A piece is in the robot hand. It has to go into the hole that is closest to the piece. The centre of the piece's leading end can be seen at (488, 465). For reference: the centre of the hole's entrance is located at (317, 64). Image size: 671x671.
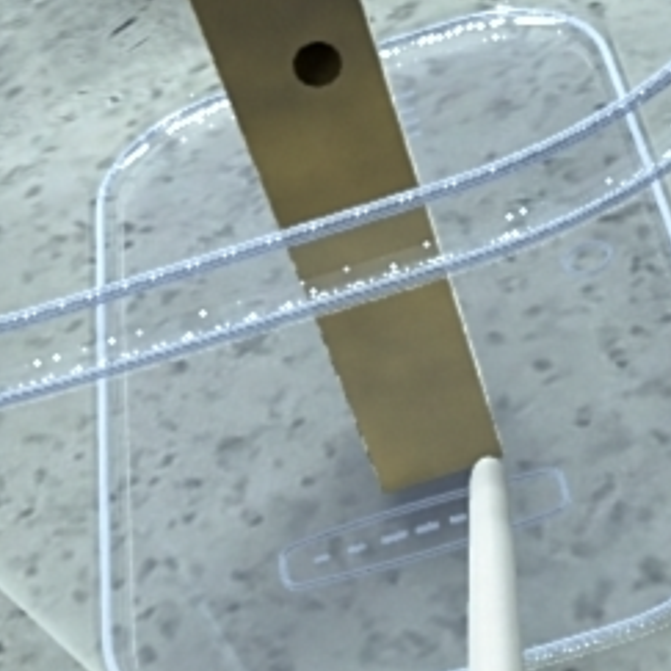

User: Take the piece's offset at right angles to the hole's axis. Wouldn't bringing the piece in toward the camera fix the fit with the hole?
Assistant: Yes
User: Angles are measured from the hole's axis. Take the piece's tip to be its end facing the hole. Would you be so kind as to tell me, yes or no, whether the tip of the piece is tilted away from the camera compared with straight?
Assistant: Yes
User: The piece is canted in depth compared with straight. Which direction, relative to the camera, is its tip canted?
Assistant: Away from the camera
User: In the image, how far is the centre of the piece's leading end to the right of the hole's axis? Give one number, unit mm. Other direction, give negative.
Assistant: 6.4
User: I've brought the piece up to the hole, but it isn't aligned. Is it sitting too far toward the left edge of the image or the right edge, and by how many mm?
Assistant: The right edge, 6.4 mm
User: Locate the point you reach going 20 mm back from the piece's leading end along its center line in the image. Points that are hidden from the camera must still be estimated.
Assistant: (493, 587)
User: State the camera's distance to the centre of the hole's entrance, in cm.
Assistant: 22.2 cm
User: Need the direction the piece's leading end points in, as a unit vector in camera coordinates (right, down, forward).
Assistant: [-0.03, -0.65, 0.76]
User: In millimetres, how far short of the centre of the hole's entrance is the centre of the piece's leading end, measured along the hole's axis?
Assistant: 61.9 mm
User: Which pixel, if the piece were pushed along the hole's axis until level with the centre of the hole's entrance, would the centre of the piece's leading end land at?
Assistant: (392, 130)
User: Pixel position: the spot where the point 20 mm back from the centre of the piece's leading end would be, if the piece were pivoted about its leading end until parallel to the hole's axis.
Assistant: (529, 609)
